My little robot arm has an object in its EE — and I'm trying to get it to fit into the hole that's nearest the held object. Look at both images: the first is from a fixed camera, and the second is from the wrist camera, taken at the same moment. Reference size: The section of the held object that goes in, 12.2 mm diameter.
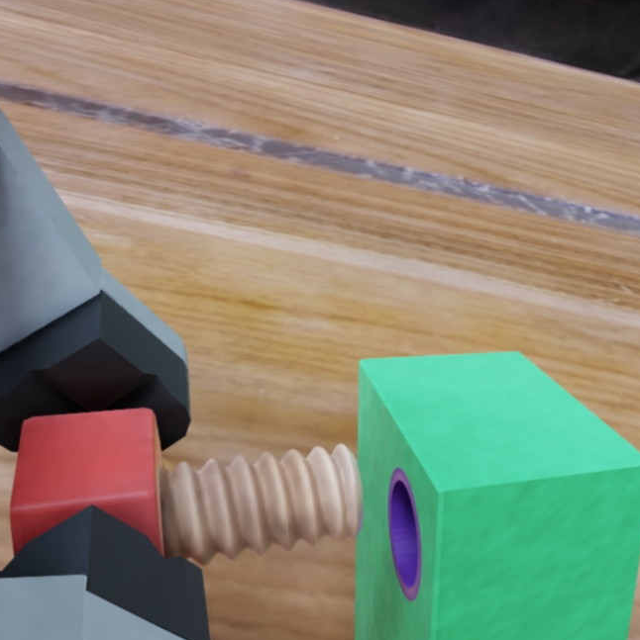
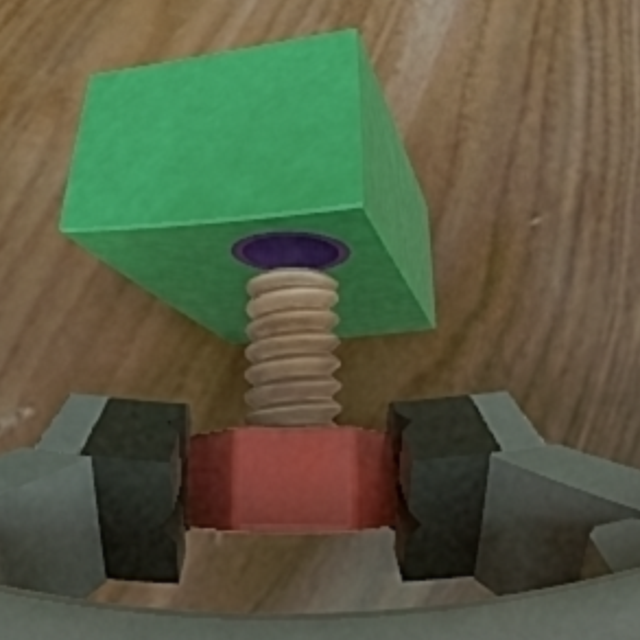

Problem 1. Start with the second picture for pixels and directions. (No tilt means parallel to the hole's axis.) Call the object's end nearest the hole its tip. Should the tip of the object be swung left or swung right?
It should be swung right.

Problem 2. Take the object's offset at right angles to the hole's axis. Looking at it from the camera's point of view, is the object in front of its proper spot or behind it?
front
